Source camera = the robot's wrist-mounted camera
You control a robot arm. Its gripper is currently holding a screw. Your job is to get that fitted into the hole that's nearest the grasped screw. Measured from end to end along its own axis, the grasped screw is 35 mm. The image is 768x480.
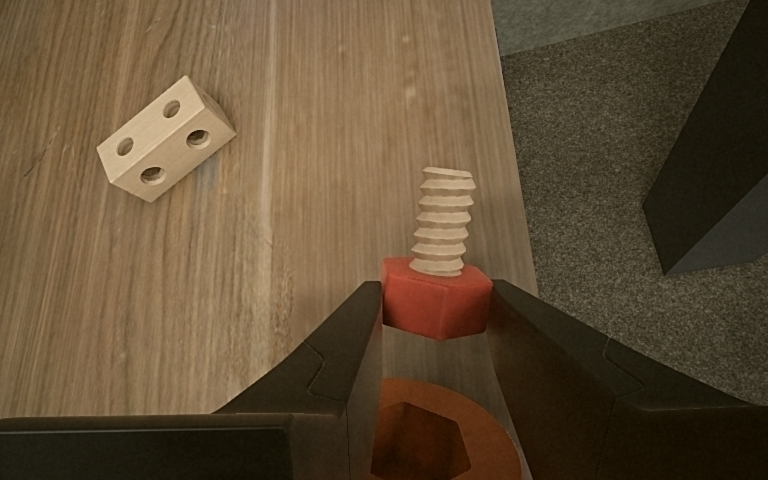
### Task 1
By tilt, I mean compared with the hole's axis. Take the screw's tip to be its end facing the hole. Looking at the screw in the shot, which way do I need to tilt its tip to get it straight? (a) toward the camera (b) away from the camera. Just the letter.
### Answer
b

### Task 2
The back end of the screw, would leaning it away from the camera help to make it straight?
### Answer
No

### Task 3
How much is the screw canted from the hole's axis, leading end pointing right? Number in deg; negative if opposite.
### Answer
0

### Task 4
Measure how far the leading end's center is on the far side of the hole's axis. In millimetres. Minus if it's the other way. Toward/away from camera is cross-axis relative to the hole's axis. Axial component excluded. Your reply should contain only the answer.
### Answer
1.6

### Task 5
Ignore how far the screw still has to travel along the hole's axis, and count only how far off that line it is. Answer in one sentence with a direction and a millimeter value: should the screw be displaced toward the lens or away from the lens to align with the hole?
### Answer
It should be displaced 1.6 mm toward the lens.

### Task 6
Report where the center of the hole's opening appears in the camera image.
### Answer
x=410, y=442

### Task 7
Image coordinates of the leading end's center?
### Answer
x=428, y=318

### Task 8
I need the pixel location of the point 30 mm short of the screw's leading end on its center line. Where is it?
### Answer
x=446, y=192

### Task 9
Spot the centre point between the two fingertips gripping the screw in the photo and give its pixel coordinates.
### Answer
x=424, y=300

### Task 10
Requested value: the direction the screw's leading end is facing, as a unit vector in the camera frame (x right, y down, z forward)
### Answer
[-0.12, 0.97, 0.19]

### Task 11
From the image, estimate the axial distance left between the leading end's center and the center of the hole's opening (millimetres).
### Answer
34.5 mm

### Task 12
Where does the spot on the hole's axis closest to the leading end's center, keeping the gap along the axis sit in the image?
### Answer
x=428, y=321

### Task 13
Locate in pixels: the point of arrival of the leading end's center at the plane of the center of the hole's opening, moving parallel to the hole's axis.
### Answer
x=410, y=437

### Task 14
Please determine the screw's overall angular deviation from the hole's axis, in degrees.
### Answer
6°
